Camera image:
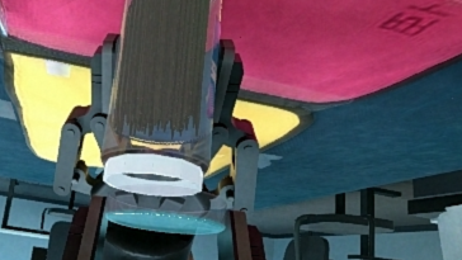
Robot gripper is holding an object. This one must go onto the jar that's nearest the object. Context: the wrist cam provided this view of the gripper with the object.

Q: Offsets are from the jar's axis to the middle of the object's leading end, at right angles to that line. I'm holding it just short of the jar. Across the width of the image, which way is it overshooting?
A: To the right.
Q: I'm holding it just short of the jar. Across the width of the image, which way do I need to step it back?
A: To the left.
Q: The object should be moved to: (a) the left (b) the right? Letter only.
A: a
